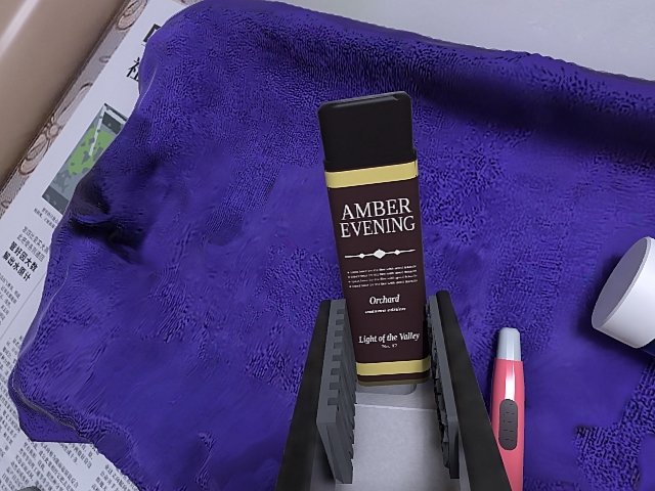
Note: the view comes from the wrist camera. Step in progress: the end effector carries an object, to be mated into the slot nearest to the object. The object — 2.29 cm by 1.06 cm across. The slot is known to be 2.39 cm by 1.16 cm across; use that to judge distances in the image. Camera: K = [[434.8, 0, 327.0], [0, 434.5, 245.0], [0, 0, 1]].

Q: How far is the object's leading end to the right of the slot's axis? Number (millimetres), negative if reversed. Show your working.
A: Leading end at (392, 374), slot at (377, 381)
Gap along the axis ≈ 2.1 mm
Pushed straight in, it lands at (393, 380)
Its miss has a component of 15.8 px right
Scale that way ≈ 3.25 px/mm
Offset = 15.8 / 3.25 = 4.9 mm
=> 4.9
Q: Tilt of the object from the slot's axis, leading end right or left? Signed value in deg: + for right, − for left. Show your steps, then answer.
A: Leading end at (392, 374)
50 mm back along its center line: (376, 223)
If it were straight, that would be at (378, 218)
The difference has a component of 2.4 px left
At about 3.76 px/mm, that's 2.4 / 3.76 = 0.6 mm
Its tail end leans asin(0.6 / 50) = 1° that way, so its leading end points right
=> 1
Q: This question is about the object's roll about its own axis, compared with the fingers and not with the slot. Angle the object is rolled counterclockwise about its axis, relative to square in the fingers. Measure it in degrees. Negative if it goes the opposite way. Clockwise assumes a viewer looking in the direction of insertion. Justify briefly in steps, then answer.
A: Across its leading end, its midline runs from (355, 376) to (430, 372)
Square in the fingers, that would run from (356, 375) to (430, 373)
So it's rolled about 2° counterclockwise
=> 2
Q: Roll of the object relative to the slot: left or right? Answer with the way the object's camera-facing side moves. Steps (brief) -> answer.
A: Across its leading end, its midline runs from (355, 376) to (430, 372)
Matched to the slot, that would run from (356, 372) to (431, 376)
So it's rolled about 10° right
=> Right
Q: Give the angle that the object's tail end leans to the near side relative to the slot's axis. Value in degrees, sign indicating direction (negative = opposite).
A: 5
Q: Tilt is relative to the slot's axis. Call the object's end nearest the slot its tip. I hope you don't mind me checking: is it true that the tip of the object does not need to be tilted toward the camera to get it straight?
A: No
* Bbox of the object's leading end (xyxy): [355, 362, 431, 388]
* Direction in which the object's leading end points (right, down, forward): [0.14, 0.91, 0.38]
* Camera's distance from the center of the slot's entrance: 14.2 cm
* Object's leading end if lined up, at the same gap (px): (377, 375)
